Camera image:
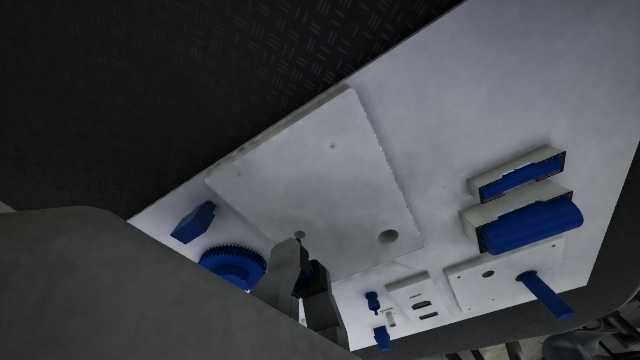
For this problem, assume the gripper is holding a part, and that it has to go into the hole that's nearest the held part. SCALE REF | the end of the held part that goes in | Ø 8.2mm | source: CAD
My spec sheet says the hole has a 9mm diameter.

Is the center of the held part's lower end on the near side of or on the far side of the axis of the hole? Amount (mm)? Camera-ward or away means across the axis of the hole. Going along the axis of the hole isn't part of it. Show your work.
Leading end at (295, 242), hole at (299, 234)
Gap along the axis ≈ 12.3 mm
Pushed straight in, it lands at (295, 229)
Its miss has a component of 5.1 px to the near side
Scale that way ≈ 0.89 px/mm
Offset = 5.1 / 0.89 = 5.7 mm
Answer: 5.7 mm to the near side

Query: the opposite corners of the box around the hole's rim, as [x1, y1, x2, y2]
[293, 230, 305, 238]

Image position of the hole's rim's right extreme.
(305, 235)

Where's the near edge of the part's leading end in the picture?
(295, 238)

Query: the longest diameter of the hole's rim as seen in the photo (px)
11

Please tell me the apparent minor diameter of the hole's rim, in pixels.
8

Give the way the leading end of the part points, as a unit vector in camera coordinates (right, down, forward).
[-0.27, -0.42, 0.86]

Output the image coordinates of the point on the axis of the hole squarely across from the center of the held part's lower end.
(298, 247)
